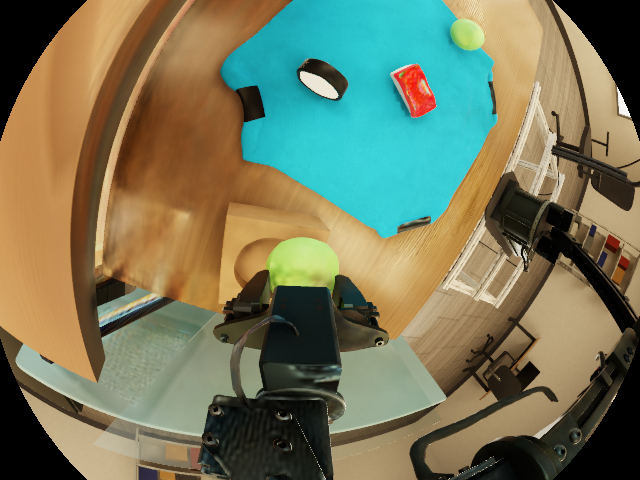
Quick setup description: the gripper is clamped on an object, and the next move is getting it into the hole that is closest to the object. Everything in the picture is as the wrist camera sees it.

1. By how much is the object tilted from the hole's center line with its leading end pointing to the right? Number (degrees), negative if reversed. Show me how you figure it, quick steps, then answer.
Leading end at x=302, y=270
20 mm back along its center line: x=302, y=285
If it were straight, that would be at x=308, y=284
The difference has a component of 6.0 px to the left
At about 1.28 px/mm, that's 6.0 / 1.28 = 4.7 mm
Its tail end leans asin(4.7 / 20) = 14° that way, so its leading end points to the right
Answer: 14
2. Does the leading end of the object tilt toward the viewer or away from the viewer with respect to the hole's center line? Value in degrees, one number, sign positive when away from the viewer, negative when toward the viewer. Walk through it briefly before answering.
If it were straight, the object would be seen about 37° from end-on
It's seen about 34° from end-on
Its tail end leans 37 - 34 = 3° toward the viewer, so its leading end points away from the viewer
Answer: 3
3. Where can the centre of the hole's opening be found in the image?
x=269, y=270
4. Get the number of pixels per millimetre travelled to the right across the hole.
1.1
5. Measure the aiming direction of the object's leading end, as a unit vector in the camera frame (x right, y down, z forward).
[-0.06, -0.45, 0.89]
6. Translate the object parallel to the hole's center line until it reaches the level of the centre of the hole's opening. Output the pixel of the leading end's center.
x=299, y=261
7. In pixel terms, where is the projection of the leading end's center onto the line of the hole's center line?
x=271, y=280
